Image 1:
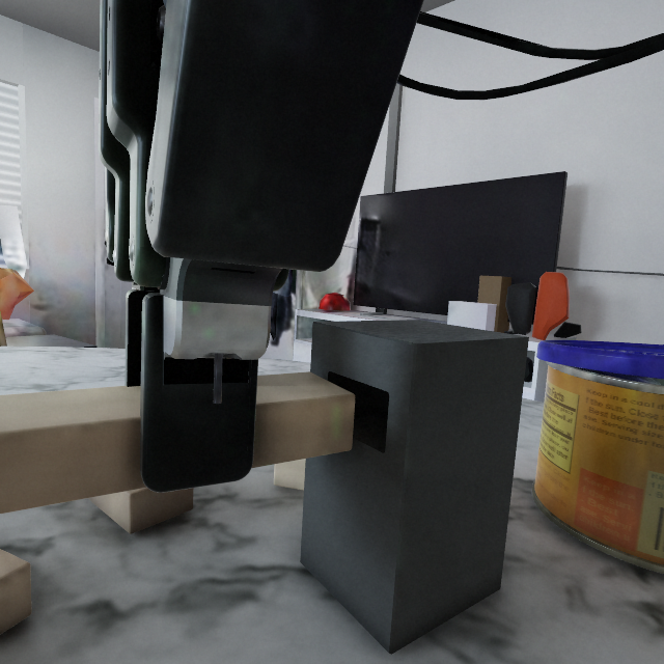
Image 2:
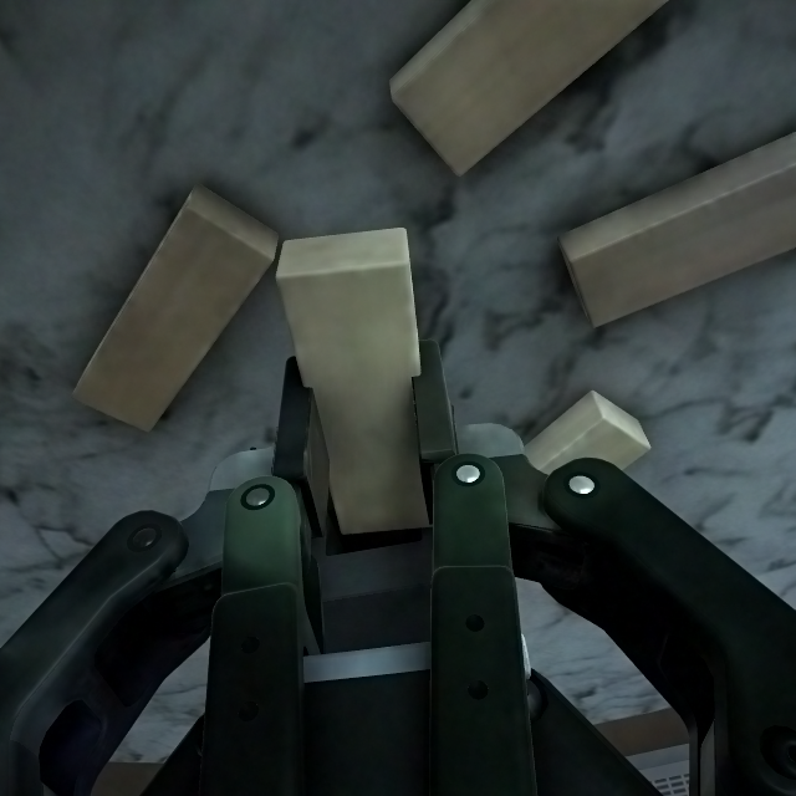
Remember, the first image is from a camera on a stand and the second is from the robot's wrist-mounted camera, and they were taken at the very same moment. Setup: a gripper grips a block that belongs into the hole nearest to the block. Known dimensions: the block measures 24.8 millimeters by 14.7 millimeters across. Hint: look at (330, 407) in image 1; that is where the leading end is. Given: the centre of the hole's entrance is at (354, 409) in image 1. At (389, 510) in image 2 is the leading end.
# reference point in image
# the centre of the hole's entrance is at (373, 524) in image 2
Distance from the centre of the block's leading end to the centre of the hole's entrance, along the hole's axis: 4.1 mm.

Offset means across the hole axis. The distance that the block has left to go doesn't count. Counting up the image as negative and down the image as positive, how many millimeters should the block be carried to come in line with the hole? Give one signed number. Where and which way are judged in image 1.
+1.4 mm
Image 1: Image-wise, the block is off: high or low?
High
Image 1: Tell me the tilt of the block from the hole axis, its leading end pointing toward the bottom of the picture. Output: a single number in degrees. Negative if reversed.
1
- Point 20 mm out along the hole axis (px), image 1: (289, 419)
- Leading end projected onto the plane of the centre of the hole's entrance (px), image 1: (342, 406)
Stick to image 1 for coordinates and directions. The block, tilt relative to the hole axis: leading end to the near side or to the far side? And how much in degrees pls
Near side, 6°
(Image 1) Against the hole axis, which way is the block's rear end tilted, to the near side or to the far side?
Far side
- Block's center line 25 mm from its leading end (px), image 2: (376, 441)
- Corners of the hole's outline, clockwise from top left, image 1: (328, 370), (389, 392), (384, 454), (325, 423)
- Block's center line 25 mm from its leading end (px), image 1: (240, 418)
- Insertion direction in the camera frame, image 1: [0.81, -0.03, 0.59]
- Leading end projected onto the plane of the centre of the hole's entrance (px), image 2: (392, 519)
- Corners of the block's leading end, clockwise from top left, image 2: (343, 493), (434, 484), (438, 527), (341, 536)
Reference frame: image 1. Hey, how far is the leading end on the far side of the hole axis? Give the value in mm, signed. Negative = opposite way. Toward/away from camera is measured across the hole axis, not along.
5.1
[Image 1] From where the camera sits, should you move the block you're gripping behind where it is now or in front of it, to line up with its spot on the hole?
In front
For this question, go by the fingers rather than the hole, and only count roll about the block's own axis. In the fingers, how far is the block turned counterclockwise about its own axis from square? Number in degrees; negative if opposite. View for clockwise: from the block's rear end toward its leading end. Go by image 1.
-1
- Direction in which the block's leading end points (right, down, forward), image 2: [0.11, 0.76, 0.64]
